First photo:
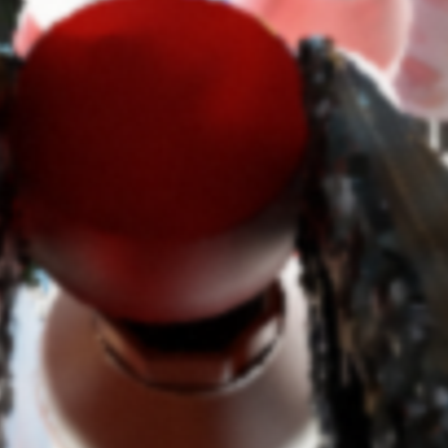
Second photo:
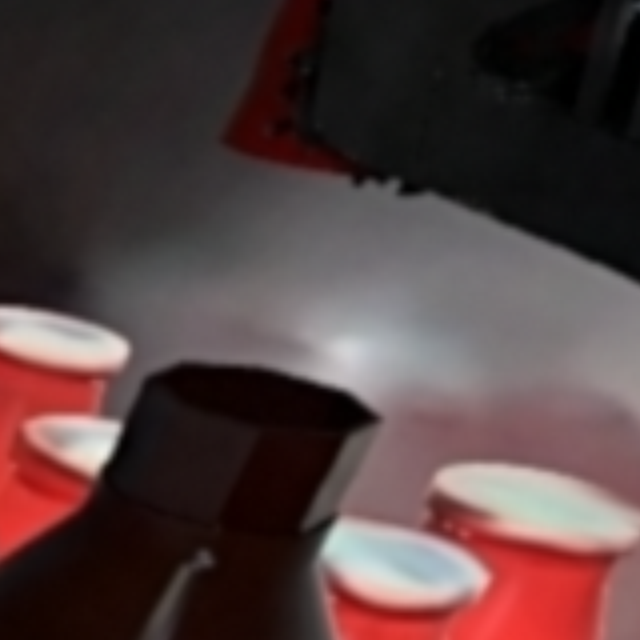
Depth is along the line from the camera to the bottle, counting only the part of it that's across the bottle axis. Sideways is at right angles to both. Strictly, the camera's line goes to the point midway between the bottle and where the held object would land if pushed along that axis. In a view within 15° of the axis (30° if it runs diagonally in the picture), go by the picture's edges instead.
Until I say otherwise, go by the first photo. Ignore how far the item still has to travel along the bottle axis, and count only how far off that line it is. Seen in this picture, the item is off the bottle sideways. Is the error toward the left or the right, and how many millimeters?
Toward the left, 2.2 mm
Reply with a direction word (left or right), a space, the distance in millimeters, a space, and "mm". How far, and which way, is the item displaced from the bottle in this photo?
left 2.2 mm
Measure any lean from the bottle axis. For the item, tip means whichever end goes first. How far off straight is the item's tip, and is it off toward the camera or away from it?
4°, toward the camera
